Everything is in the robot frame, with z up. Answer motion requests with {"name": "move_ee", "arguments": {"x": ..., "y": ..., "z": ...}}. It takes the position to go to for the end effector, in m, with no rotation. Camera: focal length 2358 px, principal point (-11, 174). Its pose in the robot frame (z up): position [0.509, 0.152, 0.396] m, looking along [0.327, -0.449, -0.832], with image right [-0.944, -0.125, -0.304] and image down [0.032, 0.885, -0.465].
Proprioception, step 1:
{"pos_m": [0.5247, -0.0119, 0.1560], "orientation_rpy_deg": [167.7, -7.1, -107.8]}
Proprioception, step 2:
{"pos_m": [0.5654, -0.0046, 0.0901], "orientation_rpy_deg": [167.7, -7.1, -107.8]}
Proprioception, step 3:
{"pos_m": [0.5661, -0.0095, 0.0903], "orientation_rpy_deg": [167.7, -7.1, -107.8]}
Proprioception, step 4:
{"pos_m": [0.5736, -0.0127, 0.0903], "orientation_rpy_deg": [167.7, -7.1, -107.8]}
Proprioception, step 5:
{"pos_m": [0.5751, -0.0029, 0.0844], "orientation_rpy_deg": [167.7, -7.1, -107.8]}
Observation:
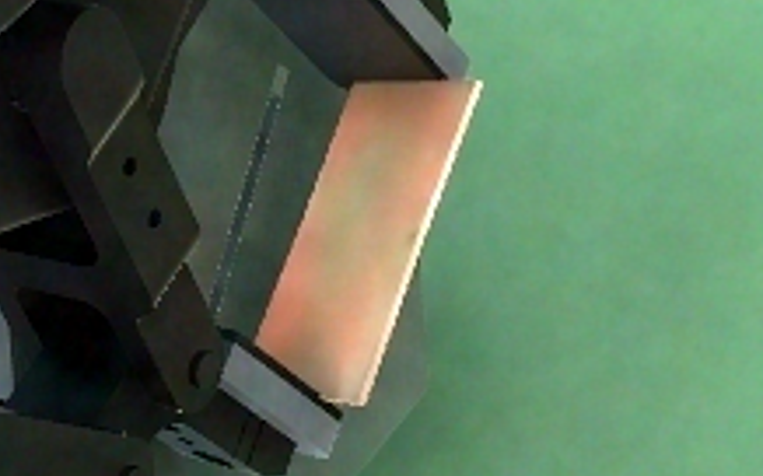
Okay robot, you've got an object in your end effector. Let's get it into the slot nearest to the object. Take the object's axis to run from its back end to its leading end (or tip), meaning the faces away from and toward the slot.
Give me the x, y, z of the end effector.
[0.5751, -0.0029, 0.0844]
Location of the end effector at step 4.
[0.5736, -0.0127, 0.0903]
